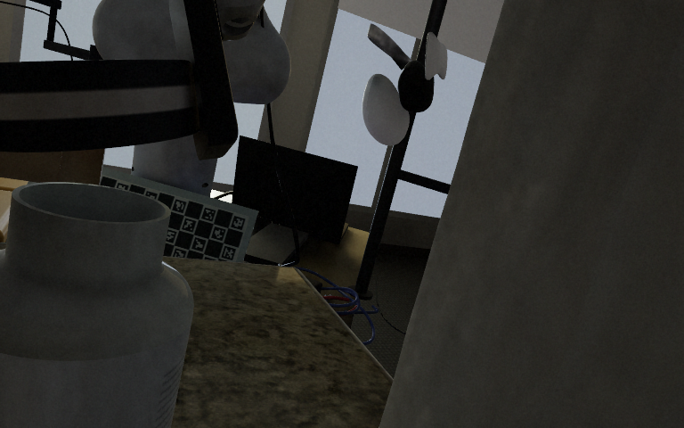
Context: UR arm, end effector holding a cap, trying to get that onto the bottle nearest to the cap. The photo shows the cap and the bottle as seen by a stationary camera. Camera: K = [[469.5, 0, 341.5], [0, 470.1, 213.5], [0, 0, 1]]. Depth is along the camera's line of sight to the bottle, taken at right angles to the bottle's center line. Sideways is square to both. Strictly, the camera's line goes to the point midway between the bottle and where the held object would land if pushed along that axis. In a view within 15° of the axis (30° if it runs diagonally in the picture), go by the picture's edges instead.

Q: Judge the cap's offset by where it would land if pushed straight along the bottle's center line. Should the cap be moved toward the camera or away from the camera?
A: away from the camera
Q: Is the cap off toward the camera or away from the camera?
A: toward the camera
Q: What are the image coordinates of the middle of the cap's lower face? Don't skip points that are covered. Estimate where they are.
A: [101, 136]
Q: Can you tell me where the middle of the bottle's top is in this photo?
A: [97, 201]
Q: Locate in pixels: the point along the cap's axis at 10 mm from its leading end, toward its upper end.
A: [92, 85]
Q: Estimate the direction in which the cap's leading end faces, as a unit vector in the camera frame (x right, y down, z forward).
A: [0.03, 0.95, 0.30]
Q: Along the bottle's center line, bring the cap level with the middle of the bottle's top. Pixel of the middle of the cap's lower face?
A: [91, 208]
